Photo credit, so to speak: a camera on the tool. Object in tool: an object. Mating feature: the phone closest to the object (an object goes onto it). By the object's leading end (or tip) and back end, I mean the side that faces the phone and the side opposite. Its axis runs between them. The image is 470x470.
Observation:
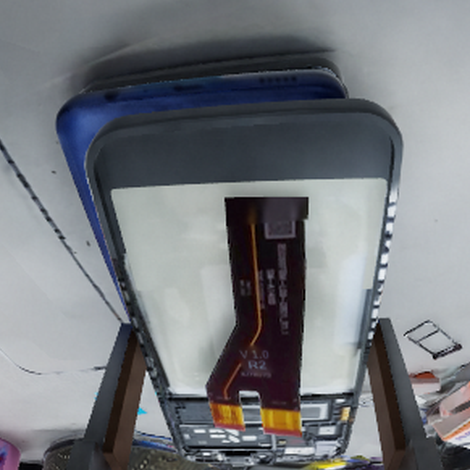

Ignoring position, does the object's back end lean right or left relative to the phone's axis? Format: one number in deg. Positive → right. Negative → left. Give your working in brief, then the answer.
Leading end at (255, 339)
20 mm back along its center line: (254, 390)
If it were straight, that would be at (255, 392)
The difference has a component of 1.3 px left
At about 3.32 px/mm, that's 1.3 / 3.32 = 0.4 mm
Its back end leans asin(0.4 / 20) = 1° that way, so its leading end points right
Answer: -1
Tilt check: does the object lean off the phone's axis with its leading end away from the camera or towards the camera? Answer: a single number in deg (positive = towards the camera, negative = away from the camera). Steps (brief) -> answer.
If it were straight, the object would be seen about 55° from end-on
It's seen about 51° from end-on
Its back end leans 55 - 51 = 4° towards the camera, so its leading end points away from the camera
Answer: -4
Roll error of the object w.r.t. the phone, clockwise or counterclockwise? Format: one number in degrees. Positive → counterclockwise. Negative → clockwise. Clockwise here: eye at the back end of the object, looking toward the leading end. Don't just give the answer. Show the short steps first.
Across its leading end, its midline runs from (144, 340) to (368, 335)
Matched to the phone, that would run from (144, 342) to (368, 333)
So it's rolled about 2° clockwise
Answer: -2
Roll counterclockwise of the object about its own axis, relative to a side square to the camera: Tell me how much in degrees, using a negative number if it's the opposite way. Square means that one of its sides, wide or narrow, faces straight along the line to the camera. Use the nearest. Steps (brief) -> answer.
Across its leading end, its midline runs from (144, 340) to (368, 335)
Square to the camera, that would run from (143, 336) to (367, 339)
So it's rolled about 3° counterclockwise
Answer: 3
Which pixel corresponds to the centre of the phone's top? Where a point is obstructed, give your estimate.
(228, 310)
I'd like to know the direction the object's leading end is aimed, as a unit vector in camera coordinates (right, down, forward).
[0.05, -0.65, 0.76]
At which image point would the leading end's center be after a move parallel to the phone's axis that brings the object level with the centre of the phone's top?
(255, 311)
